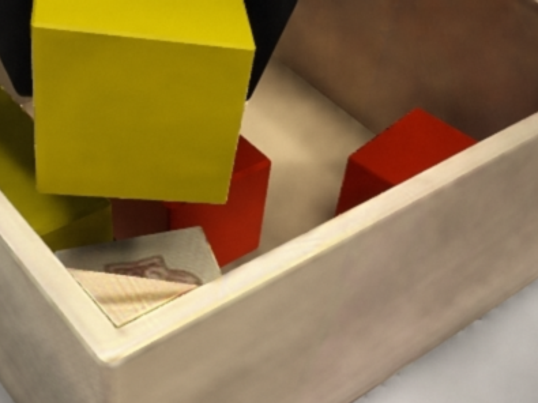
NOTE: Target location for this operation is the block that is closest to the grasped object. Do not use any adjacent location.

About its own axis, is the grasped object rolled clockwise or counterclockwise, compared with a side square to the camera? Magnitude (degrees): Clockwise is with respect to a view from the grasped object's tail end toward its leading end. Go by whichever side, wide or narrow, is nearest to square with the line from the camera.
Counterclockwise, 4°

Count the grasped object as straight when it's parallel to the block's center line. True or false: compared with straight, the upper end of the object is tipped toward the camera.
False

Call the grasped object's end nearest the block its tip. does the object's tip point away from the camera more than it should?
no

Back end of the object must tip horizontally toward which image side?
Left

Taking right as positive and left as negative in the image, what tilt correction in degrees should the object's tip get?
5°

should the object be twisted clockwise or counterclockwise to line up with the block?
counterclockwise

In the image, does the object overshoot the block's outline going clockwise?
Yes.

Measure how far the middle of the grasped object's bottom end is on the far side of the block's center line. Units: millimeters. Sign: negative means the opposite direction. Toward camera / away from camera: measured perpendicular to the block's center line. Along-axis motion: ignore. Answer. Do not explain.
9.9

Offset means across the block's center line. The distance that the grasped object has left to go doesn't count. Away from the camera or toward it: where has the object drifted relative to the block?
Away from it

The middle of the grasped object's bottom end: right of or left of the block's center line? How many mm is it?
Left, 2.1 mm

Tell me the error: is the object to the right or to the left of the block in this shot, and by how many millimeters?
To the left, 2.1 millimeters

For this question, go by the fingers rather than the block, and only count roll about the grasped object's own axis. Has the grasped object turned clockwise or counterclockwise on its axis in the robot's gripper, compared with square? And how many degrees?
Clockwise, 2°

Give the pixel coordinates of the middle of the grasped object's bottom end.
(131, 145)

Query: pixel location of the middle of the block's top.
(147, 290)

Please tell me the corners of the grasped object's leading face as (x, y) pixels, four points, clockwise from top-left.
(45, 89), (209, 104), (226, 206), (36, 195)

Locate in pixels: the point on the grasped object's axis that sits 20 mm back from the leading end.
(139, 32)

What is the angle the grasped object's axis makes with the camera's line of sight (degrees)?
55°

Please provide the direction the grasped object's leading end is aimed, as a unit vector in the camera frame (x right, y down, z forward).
[-0.19, 0.67, 0.72]

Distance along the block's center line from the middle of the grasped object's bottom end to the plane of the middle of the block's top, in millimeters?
25.5 mm

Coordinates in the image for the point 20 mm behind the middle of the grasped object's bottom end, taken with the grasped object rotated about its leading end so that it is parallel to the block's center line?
(127, 35)

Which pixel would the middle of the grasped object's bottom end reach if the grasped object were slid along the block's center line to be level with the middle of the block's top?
(135, 251)
